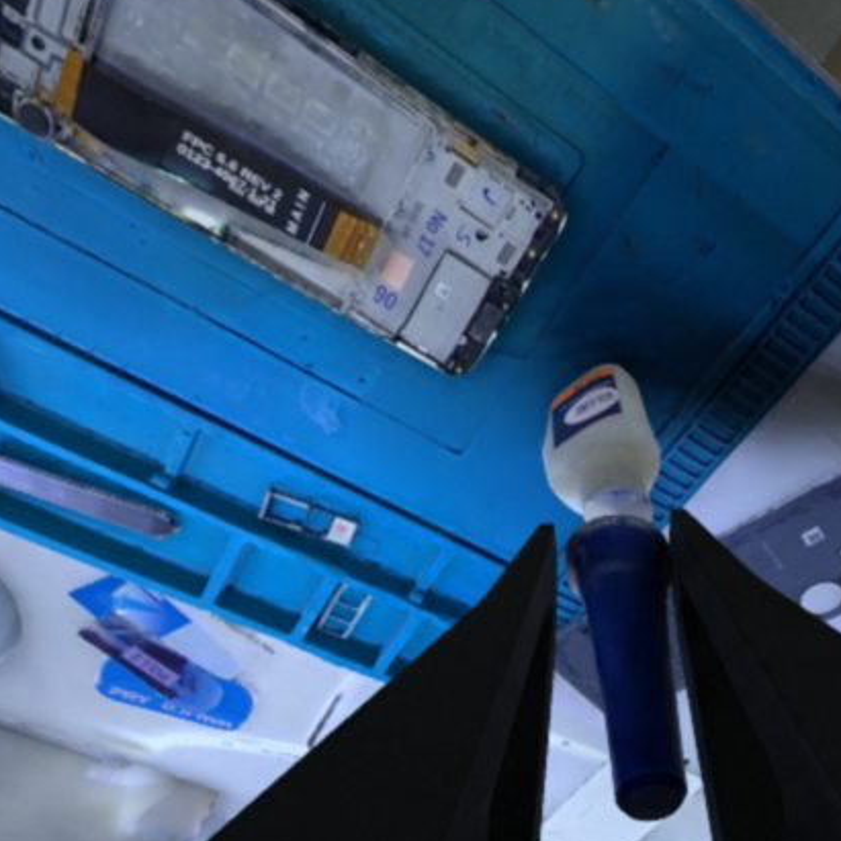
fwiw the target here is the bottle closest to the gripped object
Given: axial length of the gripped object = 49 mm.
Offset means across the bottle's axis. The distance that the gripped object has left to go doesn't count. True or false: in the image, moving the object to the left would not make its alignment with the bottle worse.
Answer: False
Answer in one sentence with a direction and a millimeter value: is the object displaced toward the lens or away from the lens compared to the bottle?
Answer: It is displaced 5 mm toward the lens.
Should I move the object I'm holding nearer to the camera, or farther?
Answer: I should move it farther.
